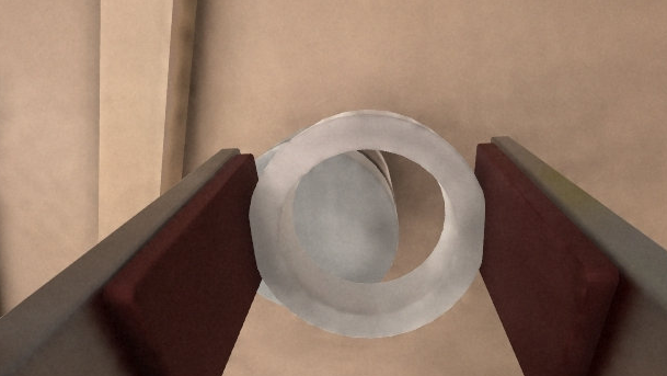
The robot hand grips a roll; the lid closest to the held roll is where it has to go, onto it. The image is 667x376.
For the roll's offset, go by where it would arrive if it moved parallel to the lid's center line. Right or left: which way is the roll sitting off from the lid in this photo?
right
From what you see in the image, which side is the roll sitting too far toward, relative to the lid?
The right
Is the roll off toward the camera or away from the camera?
toward the camera
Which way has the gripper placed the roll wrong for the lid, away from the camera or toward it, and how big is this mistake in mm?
Toward the camera, 15.3 mm.
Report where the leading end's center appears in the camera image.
x=368, y=215
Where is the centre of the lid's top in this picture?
x=309, y=236
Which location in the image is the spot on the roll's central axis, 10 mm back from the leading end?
x=368, y=233
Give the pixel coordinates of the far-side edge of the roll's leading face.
x=346, y=301
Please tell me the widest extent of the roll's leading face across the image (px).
205 px
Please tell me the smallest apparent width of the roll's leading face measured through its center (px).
193 px
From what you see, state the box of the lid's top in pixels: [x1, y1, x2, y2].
[218, 146, 398, 312]
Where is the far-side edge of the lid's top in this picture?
x=294, y=311
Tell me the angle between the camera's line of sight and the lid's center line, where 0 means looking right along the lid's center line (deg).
24.8°
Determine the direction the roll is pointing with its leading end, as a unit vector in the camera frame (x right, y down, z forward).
[0.00, -0.34, 0.94]
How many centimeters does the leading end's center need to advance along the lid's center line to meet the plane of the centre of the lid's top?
1.60 cm
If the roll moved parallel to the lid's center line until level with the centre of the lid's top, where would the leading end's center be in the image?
x=368, y=194
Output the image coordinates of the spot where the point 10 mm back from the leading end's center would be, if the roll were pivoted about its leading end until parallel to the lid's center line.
x=368, y=233
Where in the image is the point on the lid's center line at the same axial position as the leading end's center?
x=299, y=263
